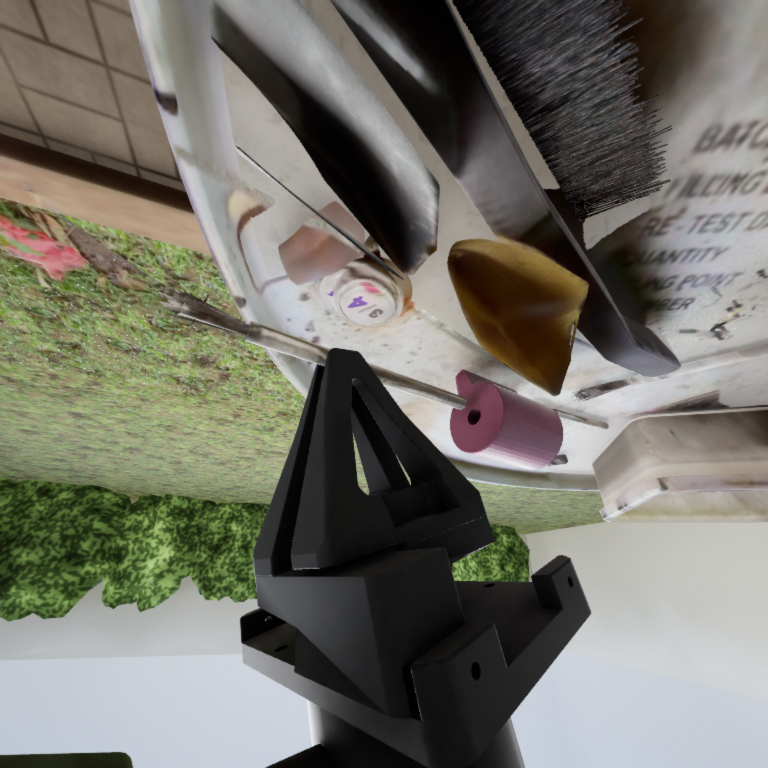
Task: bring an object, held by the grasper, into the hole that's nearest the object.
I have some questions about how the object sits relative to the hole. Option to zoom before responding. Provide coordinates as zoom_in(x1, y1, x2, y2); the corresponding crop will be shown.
zoom_in(390, 370, 490, 470)
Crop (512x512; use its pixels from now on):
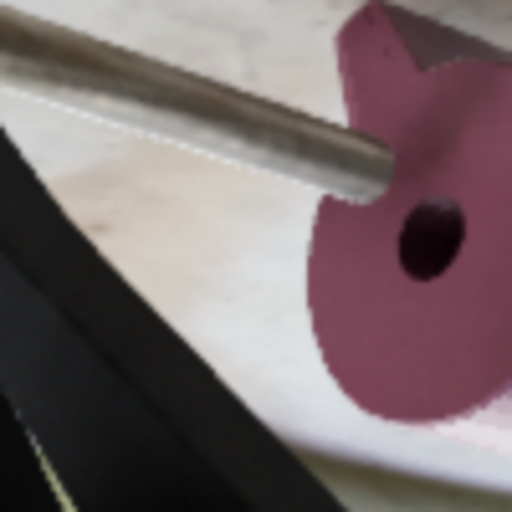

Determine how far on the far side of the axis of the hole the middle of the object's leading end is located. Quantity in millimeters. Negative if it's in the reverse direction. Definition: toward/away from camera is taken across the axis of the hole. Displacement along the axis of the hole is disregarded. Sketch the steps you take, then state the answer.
Leading end at (374, 172), hole at (430, 237)
Gap along the axis ≈ 3.5 mm
Pushed straight in, it lands at (397, 180)
Its miss has a component of 49.3 px further from the camera
Scale that way ≈ 6.16 px/mm
Offset = 49.3 / 6.16 = 8.0 mm
Final answer: 8.0

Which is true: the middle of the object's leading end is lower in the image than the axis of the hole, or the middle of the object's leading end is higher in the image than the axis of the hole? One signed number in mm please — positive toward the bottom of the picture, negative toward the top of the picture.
-4.8

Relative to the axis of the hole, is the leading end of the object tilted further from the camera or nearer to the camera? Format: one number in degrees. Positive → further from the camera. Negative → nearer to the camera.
11

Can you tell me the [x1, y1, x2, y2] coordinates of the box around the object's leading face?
[347, 140, 402, 205]

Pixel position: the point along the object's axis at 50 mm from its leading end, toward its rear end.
(43, 46)

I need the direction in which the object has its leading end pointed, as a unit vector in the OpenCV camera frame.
[0.77, 0.27, 0.58]

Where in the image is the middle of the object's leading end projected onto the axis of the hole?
(406, 229)
